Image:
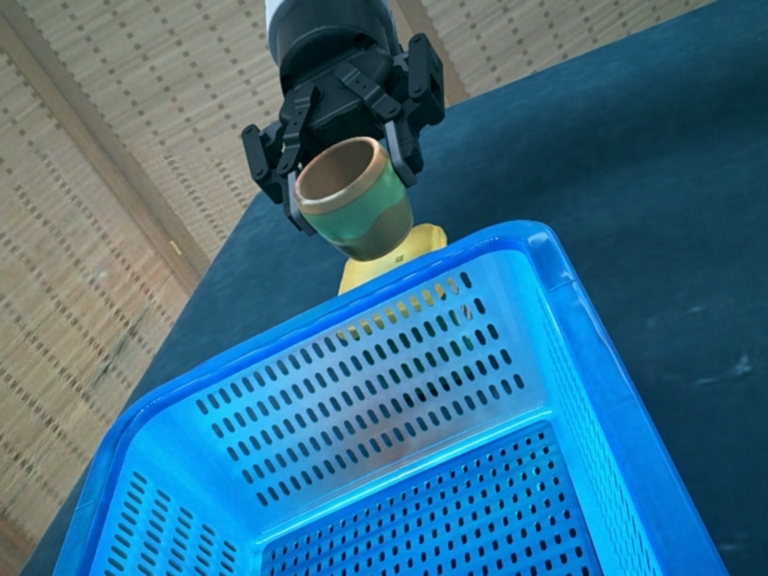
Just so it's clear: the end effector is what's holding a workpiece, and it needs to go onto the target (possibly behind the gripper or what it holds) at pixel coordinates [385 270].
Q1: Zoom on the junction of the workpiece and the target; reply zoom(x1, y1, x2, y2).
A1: zoom(230, 60, 530, 360)
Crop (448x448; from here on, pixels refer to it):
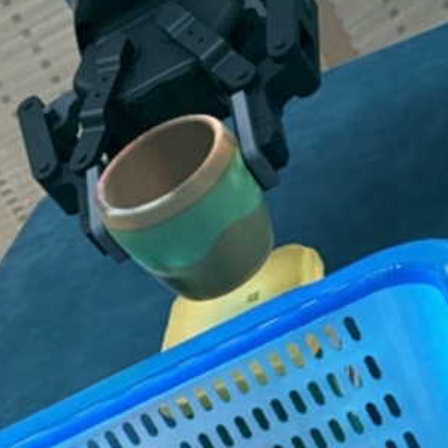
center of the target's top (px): (231, 313)
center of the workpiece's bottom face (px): (224, 262)
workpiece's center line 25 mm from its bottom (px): (193, 216)
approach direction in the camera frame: [0.47, 0.76, 0.45]
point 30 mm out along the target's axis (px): (197, 257)
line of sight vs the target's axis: 64.0°
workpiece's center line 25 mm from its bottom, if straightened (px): (194, 211)
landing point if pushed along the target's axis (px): (259, 319)
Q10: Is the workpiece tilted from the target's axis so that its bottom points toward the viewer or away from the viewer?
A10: away
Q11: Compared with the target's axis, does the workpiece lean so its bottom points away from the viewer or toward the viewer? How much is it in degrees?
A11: 7.9° away
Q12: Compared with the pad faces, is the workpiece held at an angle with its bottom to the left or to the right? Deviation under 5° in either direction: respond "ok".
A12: ok
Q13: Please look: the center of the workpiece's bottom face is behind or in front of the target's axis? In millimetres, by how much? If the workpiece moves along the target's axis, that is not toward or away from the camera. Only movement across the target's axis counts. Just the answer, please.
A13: 18.2 mm in front
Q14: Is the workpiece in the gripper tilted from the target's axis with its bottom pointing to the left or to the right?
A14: right
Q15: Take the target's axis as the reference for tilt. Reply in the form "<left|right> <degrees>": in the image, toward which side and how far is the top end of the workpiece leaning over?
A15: left 2.8
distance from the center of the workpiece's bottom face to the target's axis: 20.1 mm
